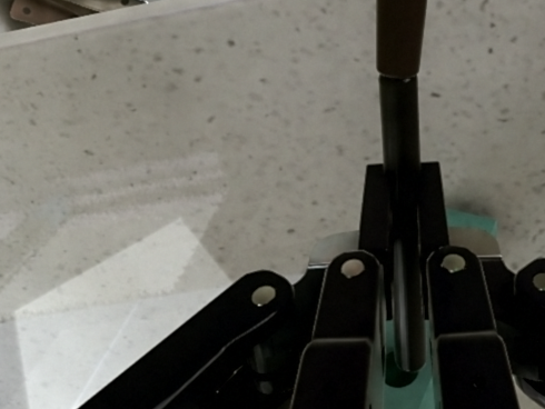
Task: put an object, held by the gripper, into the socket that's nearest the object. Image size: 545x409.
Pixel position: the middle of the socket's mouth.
(398, 368)
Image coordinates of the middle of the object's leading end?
(411, 360)
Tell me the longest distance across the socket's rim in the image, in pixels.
41 px
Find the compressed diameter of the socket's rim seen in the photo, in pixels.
37 px
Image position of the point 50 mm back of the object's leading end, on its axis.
(404, 233)
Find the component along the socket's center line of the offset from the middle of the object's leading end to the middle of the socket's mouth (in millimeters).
3 mm
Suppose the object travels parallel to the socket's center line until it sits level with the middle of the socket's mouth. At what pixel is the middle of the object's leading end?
(411, 367)
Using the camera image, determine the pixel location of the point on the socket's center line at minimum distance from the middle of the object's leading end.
(398, 362)
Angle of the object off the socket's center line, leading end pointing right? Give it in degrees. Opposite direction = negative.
0
